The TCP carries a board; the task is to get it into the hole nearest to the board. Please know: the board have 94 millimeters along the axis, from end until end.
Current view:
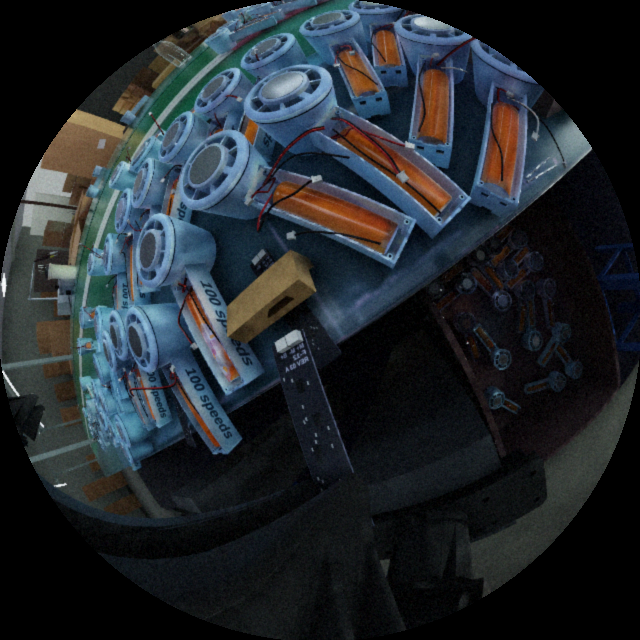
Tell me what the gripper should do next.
Tilt the board's back end 4° to the left and 8° toward the viewer, pivoting on its leading end. Shift the board 6.0 mm away from the viewer. Then slide it straight in.
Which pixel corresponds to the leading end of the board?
(283, 337)
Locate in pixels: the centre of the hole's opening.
(277, 307)
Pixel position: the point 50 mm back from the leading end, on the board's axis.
(317, 443)
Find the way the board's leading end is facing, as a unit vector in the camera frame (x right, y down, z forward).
[-0.32, -0.84, 0.43]
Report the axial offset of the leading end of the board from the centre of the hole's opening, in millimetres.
23.9 mm
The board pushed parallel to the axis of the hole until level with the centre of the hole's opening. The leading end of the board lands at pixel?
(276, 299)
